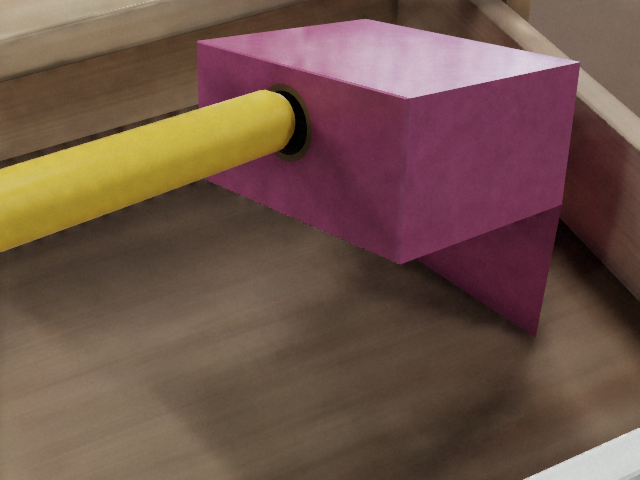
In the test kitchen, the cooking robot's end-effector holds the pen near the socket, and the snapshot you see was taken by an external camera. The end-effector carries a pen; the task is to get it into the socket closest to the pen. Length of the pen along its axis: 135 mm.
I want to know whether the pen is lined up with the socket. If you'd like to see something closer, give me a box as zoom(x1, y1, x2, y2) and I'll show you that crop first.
zoom(110, 0, 370, 260)
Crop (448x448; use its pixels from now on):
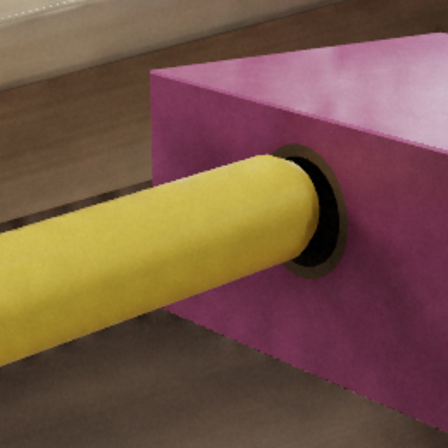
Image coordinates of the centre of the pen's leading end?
(290, 201)
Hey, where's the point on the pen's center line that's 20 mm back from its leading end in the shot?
(176, 239)
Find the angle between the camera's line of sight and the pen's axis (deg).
51
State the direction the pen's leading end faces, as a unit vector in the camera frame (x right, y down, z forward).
[0.71, -0.33, 0.63]
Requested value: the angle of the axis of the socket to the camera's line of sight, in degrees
51
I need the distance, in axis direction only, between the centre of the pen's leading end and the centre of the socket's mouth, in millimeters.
1.2
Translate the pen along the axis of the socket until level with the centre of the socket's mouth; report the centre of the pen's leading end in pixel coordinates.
(297, 199)
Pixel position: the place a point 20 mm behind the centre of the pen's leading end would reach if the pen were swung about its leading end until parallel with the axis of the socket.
(171, 225)
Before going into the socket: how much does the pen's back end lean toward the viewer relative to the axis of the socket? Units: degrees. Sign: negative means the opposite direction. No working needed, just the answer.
+1
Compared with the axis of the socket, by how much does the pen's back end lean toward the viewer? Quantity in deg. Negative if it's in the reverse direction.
+1
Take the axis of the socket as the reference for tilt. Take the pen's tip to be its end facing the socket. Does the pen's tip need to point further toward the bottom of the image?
Yes
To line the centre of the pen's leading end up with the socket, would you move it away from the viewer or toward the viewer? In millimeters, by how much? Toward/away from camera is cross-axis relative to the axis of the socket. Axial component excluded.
0.3 mm toward
